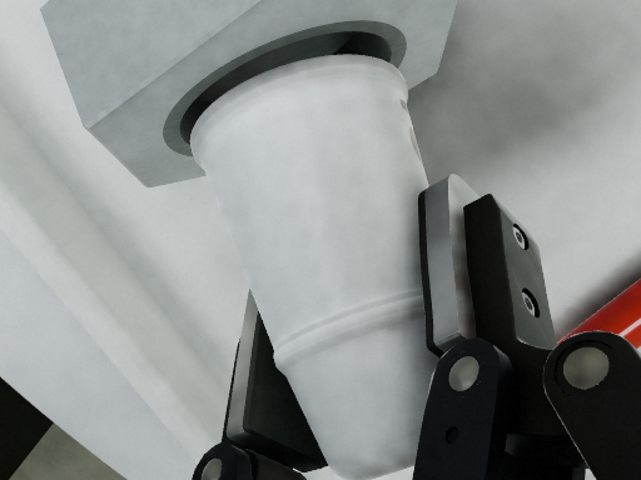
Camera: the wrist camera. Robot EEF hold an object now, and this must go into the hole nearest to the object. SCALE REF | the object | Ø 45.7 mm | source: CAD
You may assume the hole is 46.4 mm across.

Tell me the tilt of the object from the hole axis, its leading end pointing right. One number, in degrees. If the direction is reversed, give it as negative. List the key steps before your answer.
Leading end at (299, 117)
50 mm back along its center line: (375, 348)
If it were straight, that would be at (396, 342)
The difference has a component of 21.2 px left
At about 5.25 px/mm, that's 21.2 / 5.25 = 4.0 mm
Its tail end leans asin(4.0 / 50) = 5° that way, so its leading end points right
=> 5
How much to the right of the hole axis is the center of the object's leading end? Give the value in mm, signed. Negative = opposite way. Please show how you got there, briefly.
Leading end at (299, 117), hole at (288, 96)
Gap along the axis ≈ 4.8 mm
Pushed straight in, it lands at (290, 97)
Its miss has a component of 1.9 px right
Scale that way ≈ 4.84 px/mm
Offset = 1.9 / 4.84 = 0.4 mm
=> 0.4
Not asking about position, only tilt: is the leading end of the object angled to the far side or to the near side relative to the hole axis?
Far side
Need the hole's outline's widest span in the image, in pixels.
227
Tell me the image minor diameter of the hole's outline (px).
85
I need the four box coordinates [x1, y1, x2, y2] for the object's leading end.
[189, 53, 404, 169]
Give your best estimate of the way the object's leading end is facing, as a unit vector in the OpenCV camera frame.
[-0.30, -0.91, 0.29]
